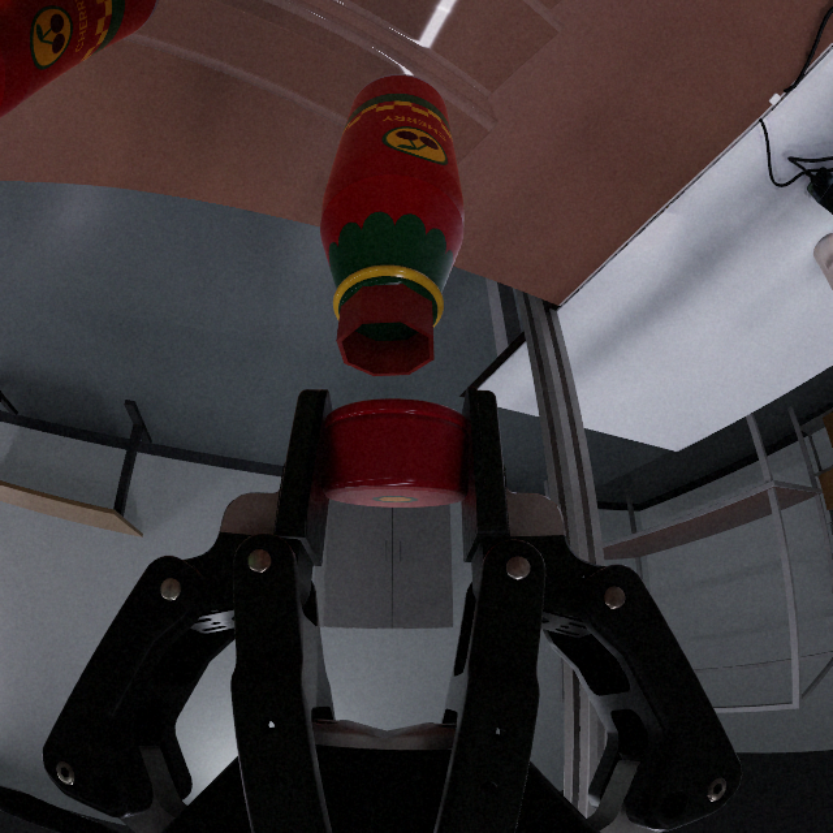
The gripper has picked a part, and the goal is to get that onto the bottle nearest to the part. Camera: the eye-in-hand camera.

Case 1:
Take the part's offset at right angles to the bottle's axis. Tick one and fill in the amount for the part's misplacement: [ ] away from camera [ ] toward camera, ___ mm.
Toward camera, 8.4 mm
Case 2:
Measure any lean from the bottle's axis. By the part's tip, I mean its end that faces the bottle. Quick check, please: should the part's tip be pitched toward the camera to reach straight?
No
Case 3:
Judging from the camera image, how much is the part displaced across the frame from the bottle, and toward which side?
3.2 mm toward the right
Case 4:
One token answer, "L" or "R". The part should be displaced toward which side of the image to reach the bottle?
L
